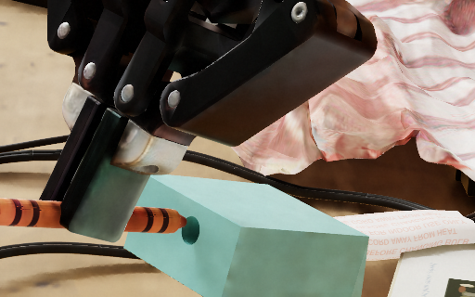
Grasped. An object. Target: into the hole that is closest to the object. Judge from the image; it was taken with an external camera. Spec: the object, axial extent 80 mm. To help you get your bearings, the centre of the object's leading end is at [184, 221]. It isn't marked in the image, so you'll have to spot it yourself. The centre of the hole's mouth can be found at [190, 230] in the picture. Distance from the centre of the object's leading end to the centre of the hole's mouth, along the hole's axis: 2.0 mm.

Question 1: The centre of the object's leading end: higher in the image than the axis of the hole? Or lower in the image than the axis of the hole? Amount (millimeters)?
higher, 2.6 mm
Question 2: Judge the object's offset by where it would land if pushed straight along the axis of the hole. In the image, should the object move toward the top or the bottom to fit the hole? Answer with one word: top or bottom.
bottom
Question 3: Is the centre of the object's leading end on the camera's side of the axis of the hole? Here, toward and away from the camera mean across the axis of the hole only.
no
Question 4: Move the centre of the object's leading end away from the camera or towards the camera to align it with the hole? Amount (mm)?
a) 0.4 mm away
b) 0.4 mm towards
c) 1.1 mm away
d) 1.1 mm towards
d
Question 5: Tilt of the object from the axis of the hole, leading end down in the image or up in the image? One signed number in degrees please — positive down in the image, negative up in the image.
-1
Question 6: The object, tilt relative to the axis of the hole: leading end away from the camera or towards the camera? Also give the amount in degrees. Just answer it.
away, 3°
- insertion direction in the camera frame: [0.74, 0.09, 0.67]
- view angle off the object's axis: 46°
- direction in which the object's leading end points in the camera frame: [0.70, 0.07, 0.71]
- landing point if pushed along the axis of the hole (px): [188, 222]
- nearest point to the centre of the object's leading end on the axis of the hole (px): [185, 230]
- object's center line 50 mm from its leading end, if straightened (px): [56, 212]
